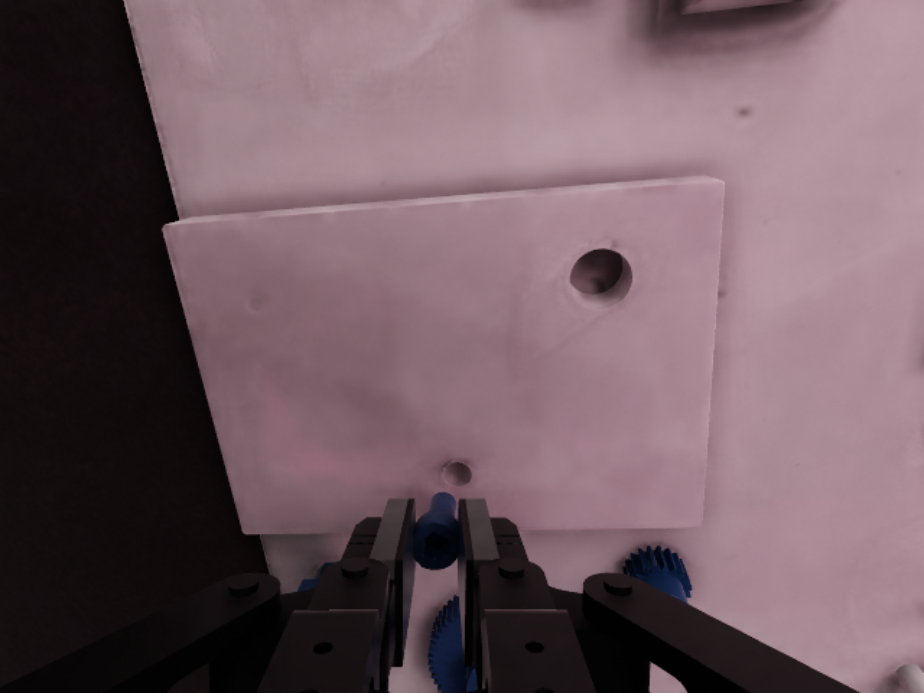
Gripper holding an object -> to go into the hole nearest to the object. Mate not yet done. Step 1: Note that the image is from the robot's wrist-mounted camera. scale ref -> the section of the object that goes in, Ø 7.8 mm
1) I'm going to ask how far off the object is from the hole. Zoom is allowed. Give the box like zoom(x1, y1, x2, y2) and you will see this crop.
zoom(350, 420, 520, 590)
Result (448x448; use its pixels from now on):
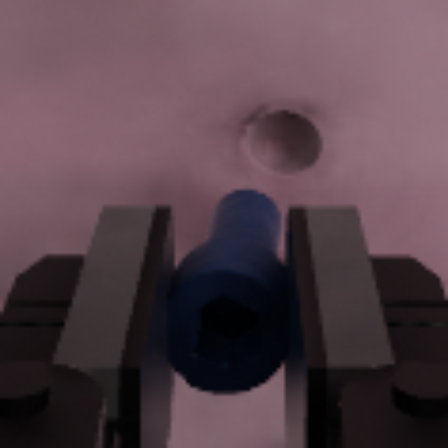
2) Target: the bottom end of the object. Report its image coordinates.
(247, 221)
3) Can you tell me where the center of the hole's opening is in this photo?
(284, 143)
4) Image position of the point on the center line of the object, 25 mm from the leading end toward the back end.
(226, 325)
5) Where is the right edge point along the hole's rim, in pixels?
(319, 150)
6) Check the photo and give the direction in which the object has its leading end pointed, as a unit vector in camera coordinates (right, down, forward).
[0.05, -0.12, 0.99]
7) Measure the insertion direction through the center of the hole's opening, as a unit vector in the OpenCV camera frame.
[0.09, -0.35, 0.93]
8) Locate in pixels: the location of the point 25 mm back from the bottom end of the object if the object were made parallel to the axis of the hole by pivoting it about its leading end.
(215, 381)
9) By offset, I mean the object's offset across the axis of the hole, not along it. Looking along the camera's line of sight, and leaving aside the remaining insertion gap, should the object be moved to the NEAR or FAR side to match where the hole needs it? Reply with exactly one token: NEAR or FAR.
NEAR
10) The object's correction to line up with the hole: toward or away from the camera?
Toward
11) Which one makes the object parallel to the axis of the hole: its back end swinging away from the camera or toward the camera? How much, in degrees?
away, 14°
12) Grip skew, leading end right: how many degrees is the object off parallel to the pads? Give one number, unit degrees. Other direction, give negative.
4
